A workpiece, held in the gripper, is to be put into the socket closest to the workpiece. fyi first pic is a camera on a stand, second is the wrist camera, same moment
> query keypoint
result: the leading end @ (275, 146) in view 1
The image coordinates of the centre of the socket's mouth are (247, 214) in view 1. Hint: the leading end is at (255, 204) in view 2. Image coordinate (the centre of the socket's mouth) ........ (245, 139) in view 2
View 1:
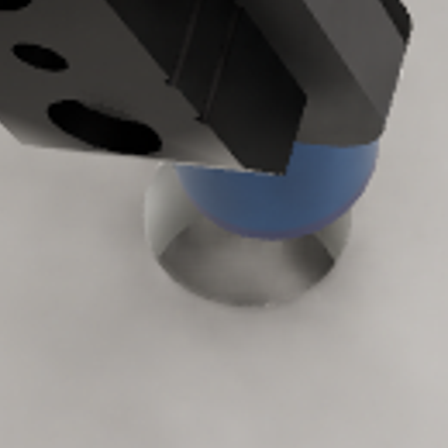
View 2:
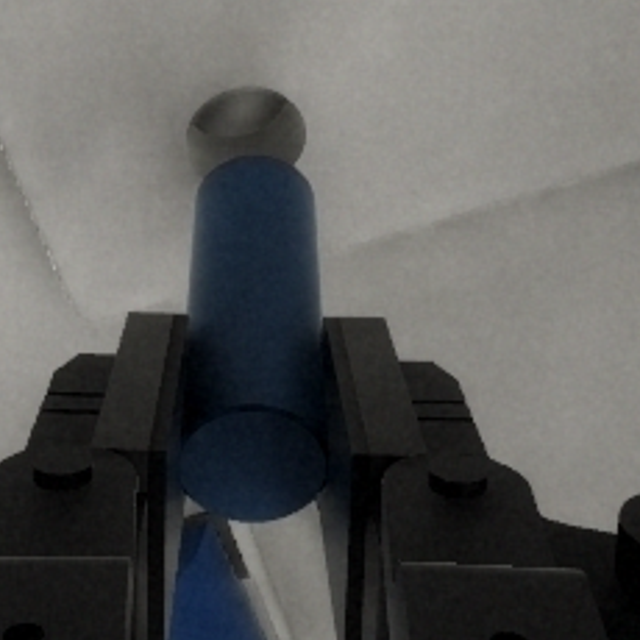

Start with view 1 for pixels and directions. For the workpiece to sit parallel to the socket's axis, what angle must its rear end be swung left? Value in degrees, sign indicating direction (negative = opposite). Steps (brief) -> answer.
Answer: Leading end at (275, 146)
10 mm back along its center line: (264, 89)
If it were straight, that would be at (278, 74)
The difference has a component of 13.2 px left
At about 13.72 px/mm, that's 13.2 / 13.72 = 1.0 mm
Its rear end leans asin(1.0 / 10) = 6° that way, so its leading end points right
=> -6
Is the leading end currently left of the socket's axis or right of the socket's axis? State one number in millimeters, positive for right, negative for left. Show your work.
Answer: Leading end at (275, 146), socket at (247, 214)
Gap along the axis ≈ 12.4 mm
Pushed straight in, it lands at (273, 225)
Its miss has a component of 26.0 px right
Scale that way ≈ 12.19 px/mm
Offset = 26.0 / 12.19 = 2.1 mm
=> 2.1
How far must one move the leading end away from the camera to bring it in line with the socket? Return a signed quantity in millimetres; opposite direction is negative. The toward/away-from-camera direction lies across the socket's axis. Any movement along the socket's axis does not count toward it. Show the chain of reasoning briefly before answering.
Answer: View 1: leading end at (275, 146), socket at (247, 214)
View 2: leading end at (255, 204), socket at (245, 139)
Let g be the gap along the axis, d the offset away from view 1's camera, and s the offset to the right in view 1
s ≈ 2.1 mm
In view 1 it looks 5.3 mm out along the axis: 0.5 g + 0.87 d - 0.01 s = 5.3
In view 2 it looks -0.9 mm across the axis (right is positive): 1.0 d + 0.03 s = -0.9
Solving: g = 12.3 mm, d = -1.0 mm
=> 1.0
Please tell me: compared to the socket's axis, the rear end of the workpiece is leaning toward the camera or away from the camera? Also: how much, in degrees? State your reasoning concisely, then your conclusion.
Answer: If it were straight, the workpiece would be seen about 32° from end-on
It's seen about 25° from end-on
Its rear end leans 32 - 25 = 7° toward the camera, so its leading end points away from the camera
=> 7° toward
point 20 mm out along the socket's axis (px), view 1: (249, 80)
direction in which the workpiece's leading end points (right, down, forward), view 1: [0.06, 0.32, 0.95]
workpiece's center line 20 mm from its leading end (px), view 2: (254, 293)
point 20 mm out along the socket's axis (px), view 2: (267, 224)
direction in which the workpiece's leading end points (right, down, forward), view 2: [0.01, -0.47, 0.88]
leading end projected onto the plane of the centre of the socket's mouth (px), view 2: (242, 153)
